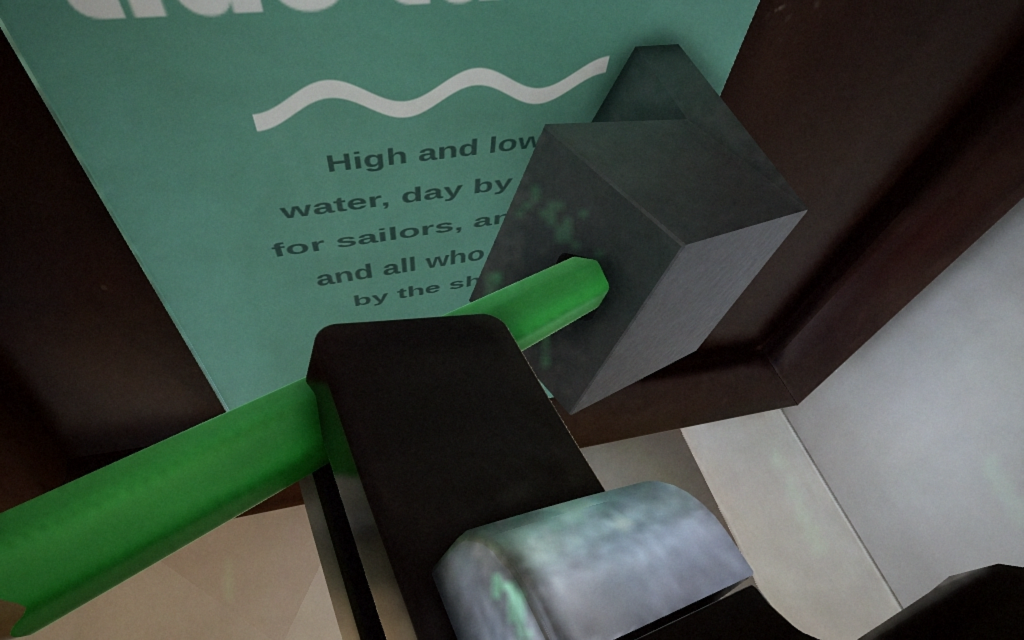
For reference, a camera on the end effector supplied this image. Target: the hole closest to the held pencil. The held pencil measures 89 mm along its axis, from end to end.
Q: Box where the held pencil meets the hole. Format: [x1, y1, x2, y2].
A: [460, 110, 770, 420]
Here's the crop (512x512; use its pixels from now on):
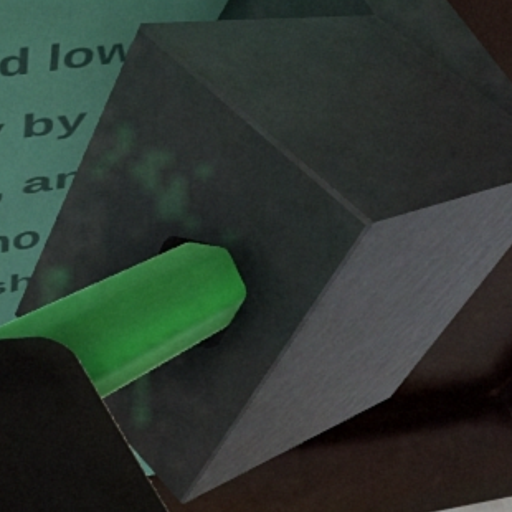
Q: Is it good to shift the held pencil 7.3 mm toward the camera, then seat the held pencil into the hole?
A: Not yet. That move goes the wrong way. Tilt the held pencil's tail end 6° up in the image and 4° away from the camera, pivoting on its leading end. Shift the held pencil 7.3 mm away from the camera. Then slide it straight in.
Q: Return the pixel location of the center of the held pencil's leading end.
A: [207, 284]
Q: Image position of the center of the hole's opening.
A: [191, 292]
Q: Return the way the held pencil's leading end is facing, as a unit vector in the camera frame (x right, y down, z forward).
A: [0.62, -0.32, 0.71]
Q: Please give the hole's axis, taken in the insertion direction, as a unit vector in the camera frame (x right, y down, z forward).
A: [0.71, -0.23, 0.67]
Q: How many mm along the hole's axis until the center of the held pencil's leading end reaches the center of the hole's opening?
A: 5.5 mm
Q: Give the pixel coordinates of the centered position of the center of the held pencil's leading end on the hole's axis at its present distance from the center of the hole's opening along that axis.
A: [156, 303]
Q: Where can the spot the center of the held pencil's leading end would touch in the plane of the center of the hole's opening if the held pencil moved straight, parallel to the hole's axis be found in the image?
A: [242, 273]
